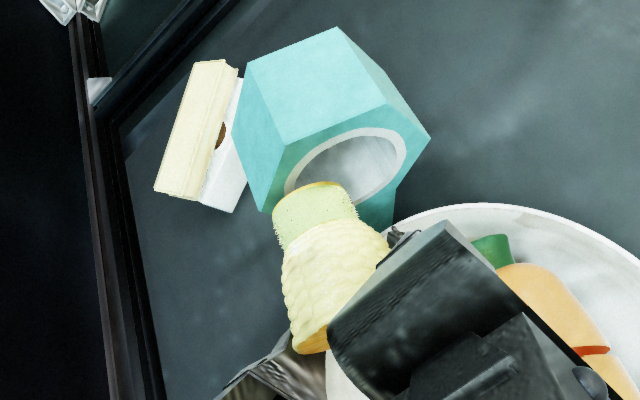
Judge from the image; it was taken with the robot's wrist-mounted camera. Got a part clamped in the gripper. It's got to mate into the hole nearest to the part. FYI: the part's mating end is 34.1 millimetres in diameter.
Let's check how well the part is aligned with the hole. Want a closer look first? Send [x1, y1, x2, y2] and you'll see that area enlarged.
[130, 70, 460, 400]
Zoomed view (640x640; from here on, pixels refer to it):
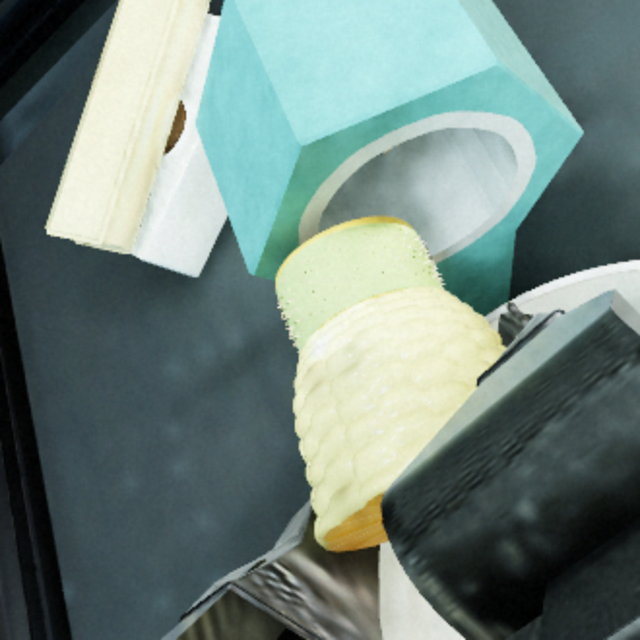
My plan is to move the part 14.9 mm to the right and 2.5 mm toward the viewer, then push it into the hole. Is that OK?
Not yet. Swing the part's tail end 3° toward the viewer, pivoting on its leading end. Then make that move, and push it straight in.
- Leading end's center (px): (345, 261)
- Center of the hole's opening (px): (419, 204)
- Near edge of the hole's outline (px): (396, 143)
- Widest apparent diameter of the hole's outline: 215 px
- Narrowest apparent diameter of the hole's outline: 114 px
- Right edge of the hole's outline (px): (517, 157)
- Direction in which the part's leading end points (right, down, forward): [-0.37, -0.80, 0.47]
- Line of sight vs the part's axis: 62°
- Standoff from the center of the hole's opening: 2.0 mm
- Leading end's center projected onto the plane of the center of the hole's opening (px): (341, 251)
